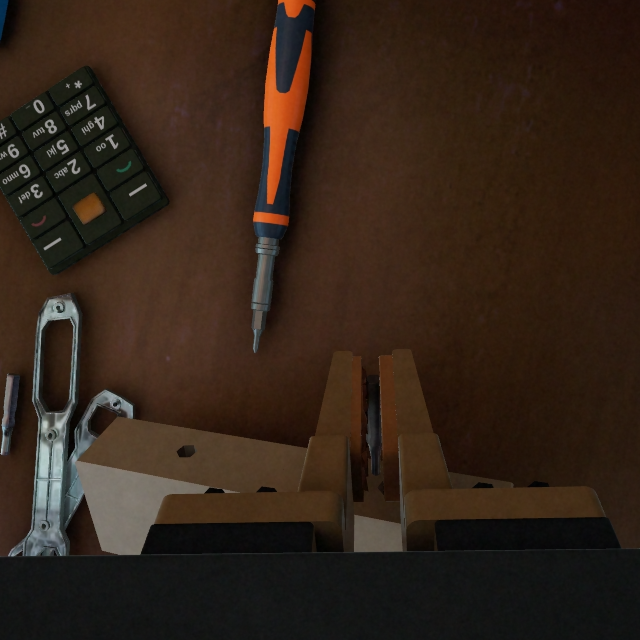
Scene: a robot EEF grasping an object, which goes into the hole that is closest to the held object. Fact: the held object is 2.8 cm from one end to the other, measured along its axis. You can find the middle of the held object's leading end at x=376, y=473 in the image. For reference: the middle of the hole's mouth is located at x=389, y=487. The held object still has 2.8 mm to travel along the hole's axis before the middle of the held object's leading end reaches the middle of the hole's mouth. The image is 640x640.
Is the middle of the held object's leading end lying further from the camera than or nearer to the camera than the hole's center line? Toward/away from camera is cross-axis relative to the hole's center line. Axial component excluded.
Further

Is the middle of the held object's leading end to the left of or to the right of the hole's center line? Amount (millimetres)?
3 mm left

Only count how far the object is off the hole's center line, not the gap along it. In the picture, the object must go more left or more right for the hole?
More right

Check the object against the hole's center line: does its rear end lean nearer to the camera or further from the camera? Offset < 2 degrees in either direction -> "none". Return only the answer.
none
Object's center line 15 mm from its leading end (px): x=374, y=424
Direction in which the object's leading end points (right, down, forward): [0.06, 0.88, 0.48]
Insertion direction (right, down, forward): [0.07, 0.87, 0.49]
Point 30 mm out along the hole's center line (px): x=386, y=387
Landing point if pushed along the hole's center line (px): x=376, y=482
